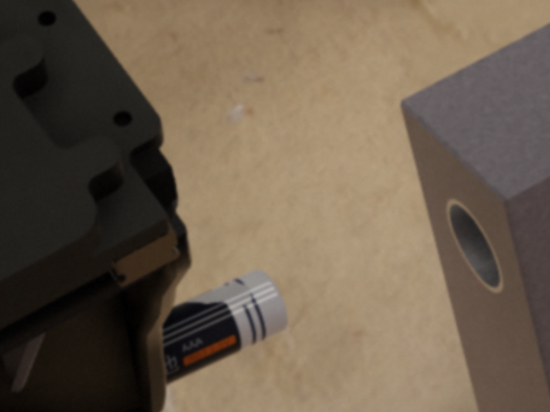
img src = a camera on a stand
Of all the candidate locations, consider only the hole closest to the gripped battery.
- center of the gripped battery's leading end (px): [273, 298]
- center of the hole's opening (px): [474, 246]
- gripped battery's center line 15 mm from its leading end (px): [188, 337]
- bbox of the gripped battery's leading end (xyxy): [256, 267, 290, 329]
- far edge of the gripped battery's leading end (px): [264, 303]
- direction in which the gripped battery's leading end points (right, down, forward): [0.85, -0.38, 0.35]
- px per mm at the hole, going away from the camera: 1.8
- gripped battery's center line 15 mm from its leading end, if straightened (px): [189, 343]
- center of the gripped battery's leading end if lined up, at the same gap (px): [295, 341]
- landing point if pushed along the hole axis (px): [452, 203]
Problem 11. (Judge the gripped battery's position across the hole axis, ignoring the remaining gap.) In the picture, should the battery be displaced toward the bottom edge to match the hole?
Yes
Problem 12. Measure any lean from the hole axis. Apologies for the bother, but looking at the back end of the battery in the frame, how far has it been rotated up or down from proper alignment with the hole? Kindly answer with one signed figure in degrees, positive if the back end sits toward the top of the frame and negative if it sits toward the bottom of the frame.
+3.2°
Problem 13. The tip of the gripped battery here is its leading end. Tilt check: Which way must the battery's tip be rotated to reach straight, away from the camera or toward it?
The tip must be rotated 4.2° toward the camera.
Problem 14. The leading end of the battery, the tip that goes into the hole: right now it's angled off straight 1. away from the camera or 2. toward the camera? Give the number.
1
